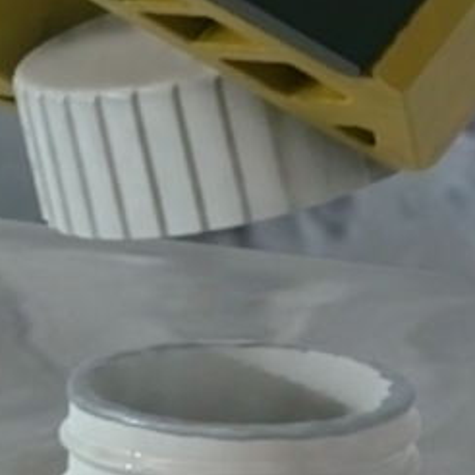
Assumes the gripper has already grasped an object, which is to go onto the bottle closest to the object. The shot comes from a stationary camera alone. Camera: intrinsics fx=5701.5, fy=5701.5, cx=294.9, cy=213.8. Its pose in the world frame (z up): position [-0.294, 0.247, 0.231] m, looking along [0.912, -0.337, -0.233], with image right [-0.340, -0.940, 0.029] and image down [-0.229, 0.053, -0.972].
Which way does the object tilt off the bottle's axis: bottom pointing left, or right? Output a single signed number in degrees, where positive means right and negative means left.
14
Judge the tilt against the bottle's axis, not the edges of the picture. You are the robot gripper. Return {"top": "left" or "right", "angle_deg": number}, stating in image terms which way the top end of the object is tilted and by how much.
{"top": "left", "angle_deg": 14}
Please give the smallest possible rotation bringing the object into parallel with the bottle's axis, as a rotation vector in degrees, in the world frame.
[14, -3, 0]
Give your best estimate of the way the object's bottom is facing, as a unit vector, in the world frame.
[-0.06, -0.24, -0.97]
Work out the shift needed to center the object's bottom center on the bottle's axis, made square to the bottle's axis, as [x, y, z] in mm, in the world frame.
[-0.1, -0.2, 0.0]
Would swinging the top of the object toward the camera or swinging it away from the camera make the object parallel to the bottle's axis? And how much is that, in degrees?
away, 2 degrees
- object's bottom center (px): x=244, y=170
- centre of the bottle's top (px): x=241, y=382
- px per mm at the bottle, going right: 9.9
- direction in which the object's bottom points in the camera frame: [0.22, 0.94, 0.25]
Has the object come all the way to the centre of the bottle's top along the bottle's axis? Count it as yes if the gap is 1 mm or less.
no
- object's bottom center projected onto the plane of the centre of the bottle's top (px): x=238, y=382
